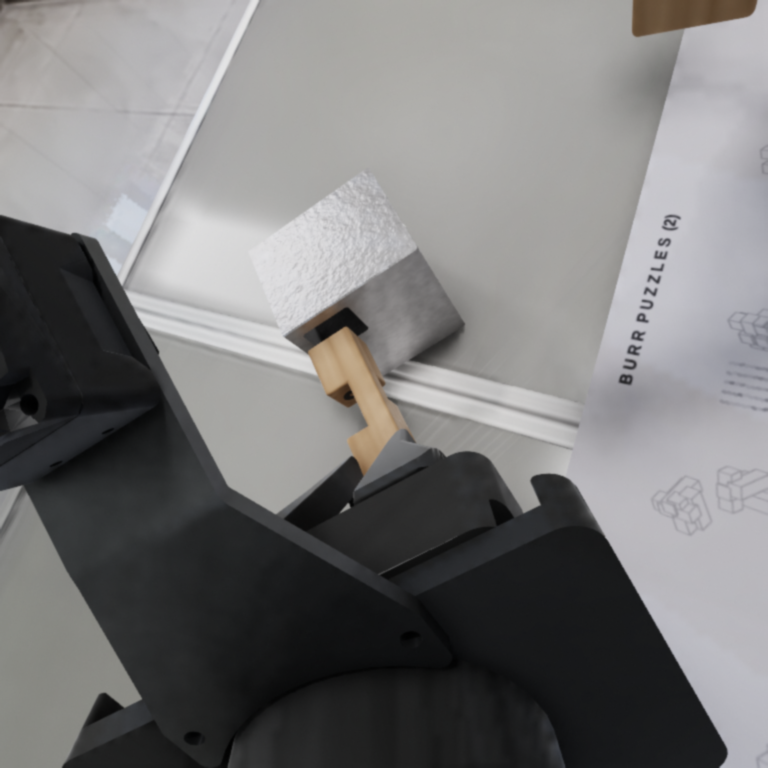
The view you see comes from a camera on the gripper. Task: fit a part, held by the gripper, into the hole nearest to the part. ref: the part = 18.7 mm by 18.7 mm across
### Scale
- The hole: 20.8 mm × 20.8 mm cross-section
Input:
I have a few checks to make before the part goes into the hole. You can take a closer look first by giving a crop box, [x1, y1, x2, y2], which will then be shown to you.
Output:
[260, 250, 460, 450]
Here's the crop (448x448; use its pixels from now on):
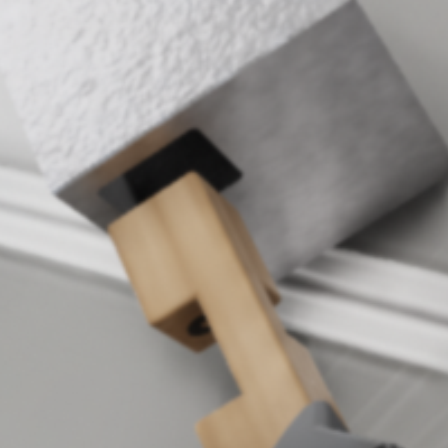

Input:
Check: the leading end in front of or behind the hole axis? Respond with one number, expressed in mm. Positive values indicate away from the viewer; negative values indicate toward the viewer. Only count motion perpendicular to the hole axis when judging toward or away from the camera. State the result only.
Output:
4

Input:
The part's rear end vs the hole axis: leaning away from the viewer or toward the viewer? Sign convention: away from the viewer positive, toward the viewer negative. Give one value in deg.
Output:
0

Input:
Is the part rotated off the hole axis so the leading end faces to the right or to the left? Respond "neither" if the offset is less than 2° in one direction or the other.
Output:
neither

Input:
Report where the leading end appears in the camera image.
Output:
[172, 216]

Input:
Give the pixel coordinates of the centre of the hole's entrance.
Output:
[172, 183]

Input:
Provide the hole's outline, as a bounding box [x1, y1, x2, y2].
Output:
[94, 126, 245, 236]

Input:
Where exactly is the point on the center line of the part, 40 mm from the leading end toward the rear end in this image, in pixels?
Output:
[261, 405]

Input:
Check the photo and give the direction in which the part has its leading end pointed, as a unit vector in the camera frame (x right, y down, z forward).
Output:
[-0.40, -0.80, 0.45]

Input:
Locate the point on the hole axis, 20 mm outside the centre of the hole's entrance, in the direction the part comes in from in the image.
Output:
[214, 273]

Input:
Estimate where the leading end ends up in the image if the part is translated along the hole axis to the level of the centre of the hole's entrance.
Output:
[165, 201]

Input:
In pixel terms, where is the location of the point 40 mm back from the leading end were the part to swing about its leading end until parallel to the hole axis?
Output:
[259, 405]

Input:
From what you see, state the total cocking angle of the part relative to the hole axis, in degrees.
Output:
1°
